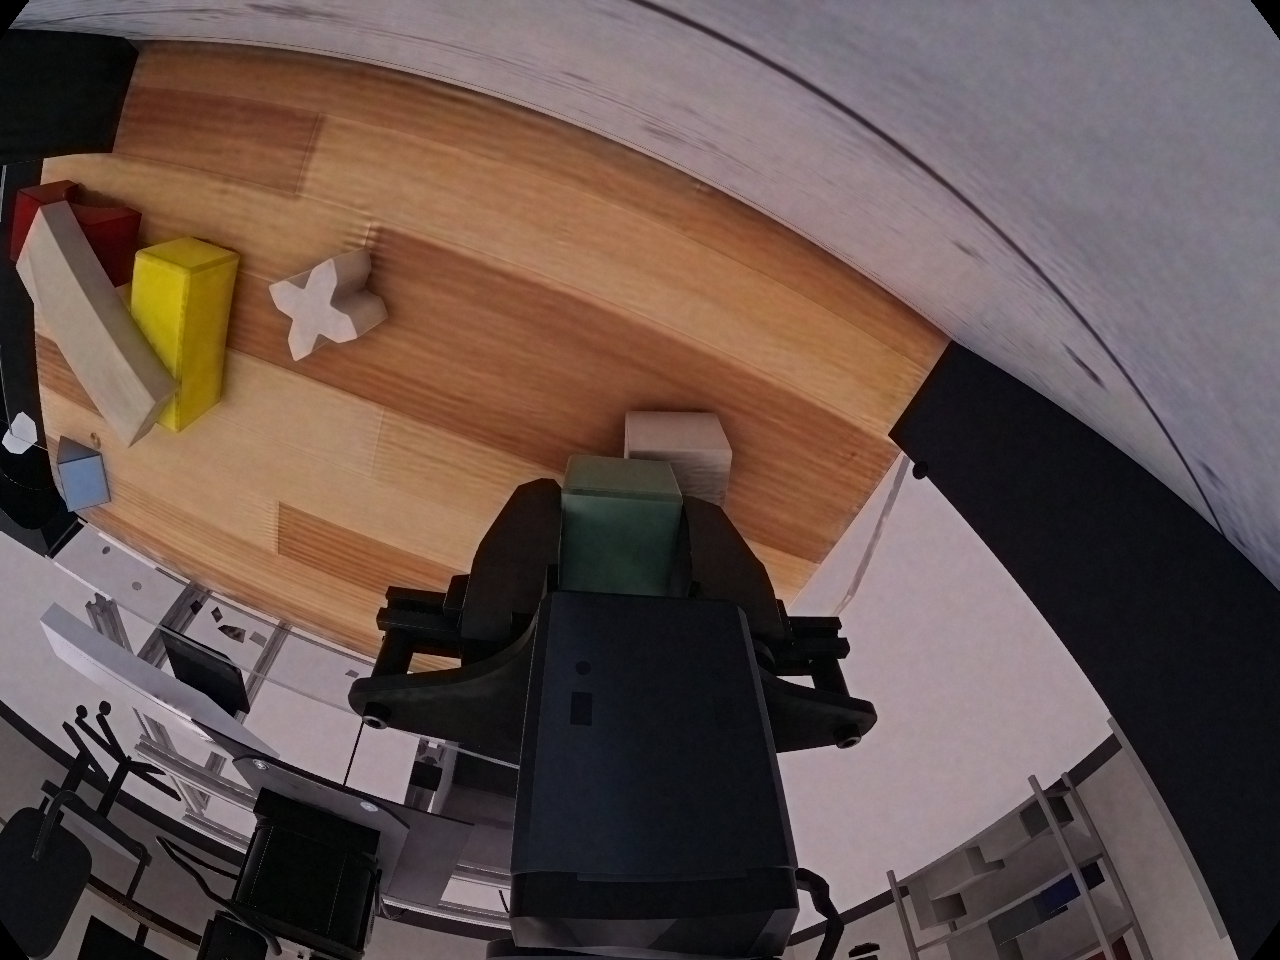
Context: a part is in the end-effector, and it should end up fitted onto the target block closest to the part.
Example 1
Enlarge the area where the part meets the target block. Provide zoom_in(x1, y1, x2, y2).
zoom_in(400, 360, 780, 740)
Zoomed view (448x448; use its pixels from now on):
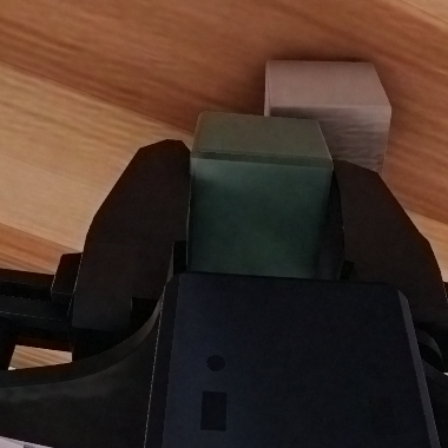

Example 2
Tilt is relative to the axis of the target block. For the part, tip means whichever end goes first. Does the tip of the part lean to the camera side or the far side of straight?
It leans to the far side, by 11°.

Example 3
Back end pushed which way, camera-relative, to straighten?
Away from the camera.

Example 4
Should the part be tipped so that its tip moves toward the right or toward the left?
Its tip should move toward the right.

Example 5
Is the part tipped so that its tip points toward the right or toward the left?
Its tip points toward the left.

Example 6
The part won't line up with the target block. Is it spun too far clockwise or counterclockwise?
It's spun 4° too far clockwise.

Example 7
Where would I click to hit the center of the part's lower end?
[254, 171]

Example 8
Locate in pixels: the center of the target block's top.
[327, 158]

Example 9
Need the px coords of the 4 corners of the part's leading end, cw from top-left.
[199, 109], [318, 118], [304, 228], [192, 221]

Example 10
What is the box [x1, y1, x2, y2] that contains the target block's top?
[265, 105, 393, 205]

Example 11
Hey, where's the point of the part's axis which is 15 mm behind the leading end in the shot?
[255, 196]

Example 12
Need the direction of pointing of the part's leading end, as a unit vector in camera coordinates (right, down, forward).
[-0.07, -0.33, 0.94]

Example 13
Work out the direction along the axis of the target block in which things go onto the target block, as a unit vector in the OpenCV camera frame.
[-0.05, -0.51, 0.86]

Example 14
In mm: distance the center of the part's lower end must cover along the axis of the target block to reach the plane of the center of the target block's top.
3 mm

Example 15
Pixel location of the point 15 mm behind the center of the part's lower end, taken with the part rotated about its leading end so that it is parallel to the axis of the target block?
[254, 207]

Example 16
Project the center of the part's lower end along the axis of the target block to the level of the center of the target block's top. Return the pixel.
[253, 164]
